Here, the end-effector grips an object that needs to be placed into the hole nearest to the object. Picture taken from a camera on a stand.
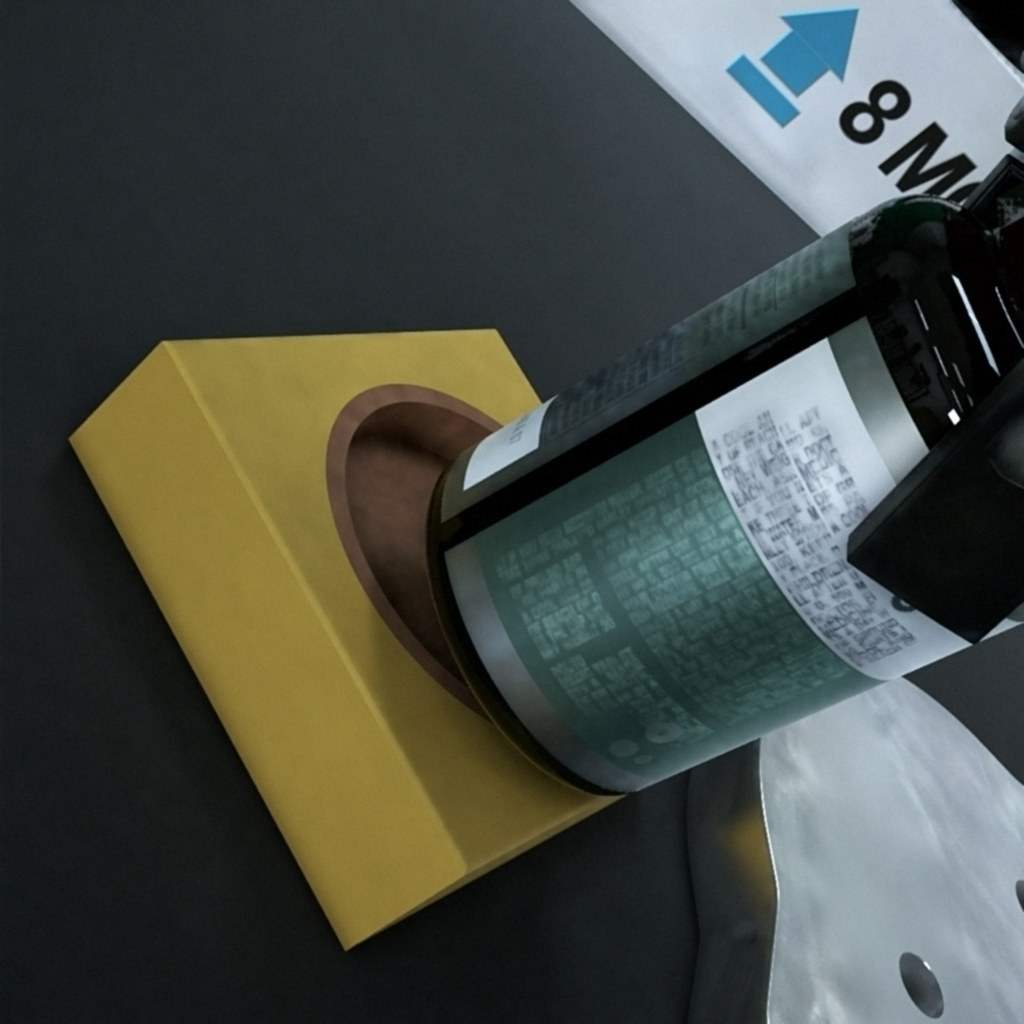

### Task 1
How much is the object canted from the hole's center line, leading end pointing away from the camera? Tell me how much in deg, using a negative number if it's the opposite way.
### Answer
-3
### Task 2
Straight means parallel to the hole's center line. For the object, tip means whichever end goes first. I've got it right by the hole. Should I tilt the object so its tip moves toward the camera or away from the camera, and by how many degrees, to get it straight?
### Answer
Tip away from the camera, 3°
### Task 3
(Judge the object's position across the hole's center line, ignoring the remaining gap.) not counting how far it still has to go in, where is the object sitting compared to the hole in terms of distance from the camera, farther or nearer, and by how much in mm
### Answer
nearer, 10 mm
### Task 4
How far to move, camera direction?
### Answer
10 mm away from the camera.
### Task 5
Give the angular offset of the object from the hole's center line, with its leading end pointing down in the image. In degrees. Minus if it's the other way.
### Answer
-8
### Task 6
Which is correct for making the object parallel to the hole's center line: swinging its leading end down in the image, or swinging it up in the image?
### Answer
Down
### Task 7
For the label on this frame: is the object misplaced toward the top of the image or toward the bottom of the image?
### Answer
Bottom
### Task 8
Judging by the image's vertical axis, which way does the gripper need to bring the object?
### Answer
Up
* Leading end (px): (536, 626)
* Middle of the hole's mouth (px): (494, 557)
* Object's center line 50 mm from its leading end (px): (787, 497)
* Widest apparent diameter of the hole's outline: 378 px
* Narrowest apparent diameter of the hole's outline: 202 px
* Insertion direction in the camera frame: [-0.68, 0.53, 0.51]
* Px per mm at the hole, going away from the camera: 3.0
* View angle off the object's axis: 61 deg
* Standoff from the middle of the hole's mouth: 5 mm
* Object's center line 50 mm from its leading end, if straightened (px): (758, 464)
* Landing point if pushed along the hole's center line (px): (517, 640)
